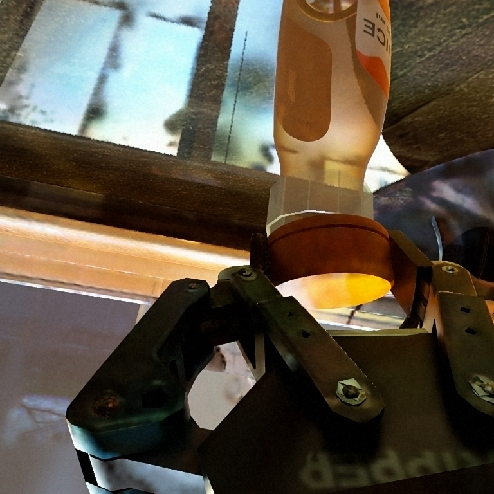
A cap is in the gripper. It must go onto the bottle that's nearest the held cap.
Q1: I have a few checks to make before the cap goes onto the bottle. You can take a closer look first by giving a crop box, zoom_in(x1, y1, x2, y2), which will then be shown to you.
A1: zoom_in(200, 160, 400, 360)
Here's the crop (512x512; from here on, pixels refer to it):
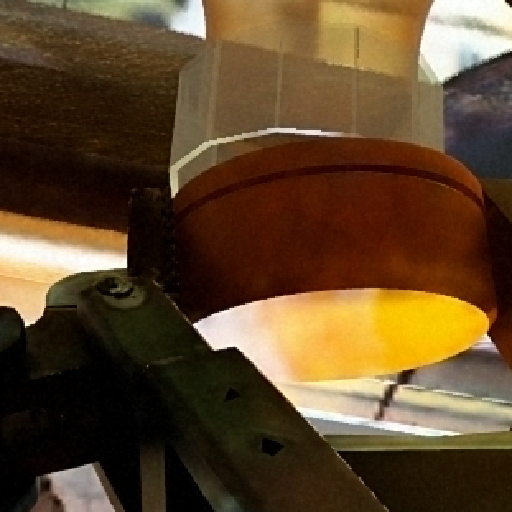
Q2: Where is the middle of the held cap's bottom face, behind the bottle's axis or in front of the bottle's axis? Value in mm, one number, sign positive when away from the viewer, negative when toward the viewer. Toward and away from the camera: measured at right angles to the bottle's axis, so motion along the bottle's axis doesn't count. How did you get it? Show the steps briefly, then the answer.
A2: Leading end at (317, 212), bottle at (300, 194)
Gap along the axis ≈ 3.8 mm
Pushed straight on, it lands at (318, 192)
Its miss has a component of 1.9 px toward the viewer
Scale that way ≈ 2.41 px/mm
Offset = 1.9 / 2.41 = 0.8 mm
Answer: -0.8
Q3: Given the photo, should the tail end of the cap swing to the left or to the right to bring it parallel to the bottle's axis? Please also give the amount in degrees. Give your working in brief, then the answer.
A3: Leading end at (317, 212)
20 mm back along its center line: (328, 320)
If it were straight, that would be at (312, 321)
The difference has a component of 16.0 px to the right
At about 6.16 px/mm, that's 16.0 / 6.16 = 2.6 mm
Its tail end leans asin(2.6 / 20) = 7° that way, so its leading end points to the left
Answer: 7° left
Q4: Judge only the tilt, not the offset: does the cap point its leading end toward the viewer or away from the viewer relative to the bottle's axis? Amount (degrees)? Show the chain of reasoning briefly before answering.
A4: Leading end at (317, 212)
20 mm back along its center line: (328, 320)
If it were straight, that would be at (312, 321)
The difference has a component of 1.2 px toward the viewer
At about 1.83 px/mm, that's 1.2 / 1.83 = 0.7 mm
Its tail end leans asin(0.7 / 20) = 2° that way, so its leading end points away from the viewer
Answer: 2° away
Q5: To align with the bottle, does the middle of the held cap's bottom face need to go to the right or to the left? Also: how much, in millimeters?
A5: 3.0 mm left
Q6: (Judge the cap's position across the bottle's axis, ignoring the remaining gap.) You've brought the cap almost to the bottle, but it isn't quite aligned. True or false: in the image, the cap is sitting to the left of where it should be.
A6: False
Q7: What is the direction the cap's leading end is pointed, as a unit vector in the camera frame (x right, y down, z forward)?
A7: [0.00, -0.90, 0.43]
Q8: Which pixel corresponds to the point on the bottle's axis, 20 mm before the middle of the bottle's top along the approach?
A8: (295, 300)
